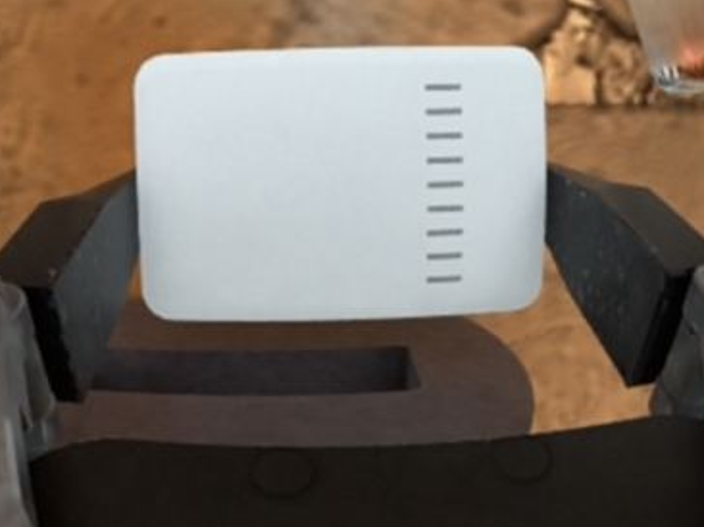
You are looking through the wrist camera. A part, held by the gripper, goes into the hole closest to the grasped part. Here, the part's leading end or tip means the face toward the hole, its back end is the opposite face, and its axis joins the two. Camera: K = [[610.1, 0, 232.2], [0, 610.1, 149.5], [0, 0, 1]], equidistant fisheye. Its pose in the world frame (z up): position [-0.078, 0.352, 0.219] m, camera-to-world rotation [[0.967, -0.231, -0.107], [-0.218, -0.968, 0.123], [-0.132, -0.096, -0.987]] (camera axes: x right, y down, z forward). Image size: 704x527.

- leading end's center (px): (343, 307)
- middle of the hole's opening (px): (237, 371)
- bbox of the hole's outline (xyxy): [54, 345, 423, 389]
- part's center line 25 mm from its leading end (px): (343, 187)
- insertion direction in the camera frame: [0.06, 0.99, 0.10]
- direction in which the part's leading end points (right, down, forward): [0.03, 1.00, 0.03]
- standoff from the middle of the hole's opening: 18.2 mm
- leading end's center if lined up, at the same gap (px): (233, 298)
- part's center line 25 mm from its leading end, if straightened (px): (341, 188)
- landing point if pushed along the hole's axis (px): (343, 384)

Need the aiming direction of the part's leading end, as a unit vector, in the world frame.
[-0.21, -0.97, -0.13]

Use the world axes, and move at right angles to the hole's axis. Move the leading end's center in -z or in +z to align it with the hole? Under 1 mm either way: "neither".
-z

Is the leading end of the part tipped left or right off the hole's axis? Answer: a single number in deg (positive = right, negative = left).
-1

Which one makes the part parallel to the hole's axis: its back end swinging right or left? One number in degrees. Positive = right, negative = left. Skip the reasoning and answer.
-1

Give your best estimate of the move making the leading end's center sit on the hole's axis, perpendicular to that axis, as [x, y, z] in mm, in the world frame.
[-23.2, 5.9, -7.1]

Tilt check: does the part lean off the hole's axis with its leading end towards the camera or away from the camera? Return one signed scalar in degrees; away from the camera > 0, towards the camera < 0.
-4

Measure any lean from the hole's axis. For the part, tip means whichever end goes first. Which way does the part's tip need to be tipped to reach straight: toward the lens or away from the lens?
Away from the lens, by 4°.

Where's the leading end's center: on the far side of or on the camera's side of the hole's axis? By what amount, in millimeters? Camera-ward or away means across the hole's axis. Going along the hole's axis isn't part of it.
8.4 mm to the camera's side

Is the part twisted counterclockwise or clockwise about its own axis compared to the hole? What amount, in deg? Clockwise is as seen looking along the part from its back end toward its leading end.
1 degree counterclockwise
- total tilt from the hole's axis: 4 degrees
